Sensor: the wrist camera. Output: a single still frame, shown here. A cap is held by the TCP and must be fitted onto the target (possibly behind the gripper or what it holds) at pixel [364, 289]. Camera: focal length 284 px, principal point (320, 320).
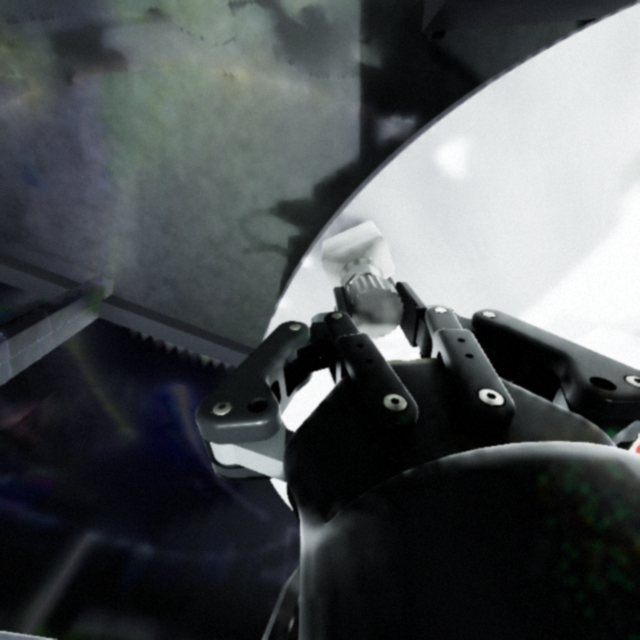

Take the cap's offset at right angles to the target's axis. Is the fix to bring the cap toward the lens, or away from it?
Away from the lens, 4 mm.

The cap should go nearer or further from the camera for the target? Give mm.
Further, 4 mm.

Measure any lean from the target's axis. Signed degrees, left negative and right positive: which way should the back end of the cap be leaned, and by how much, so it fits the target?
-4°
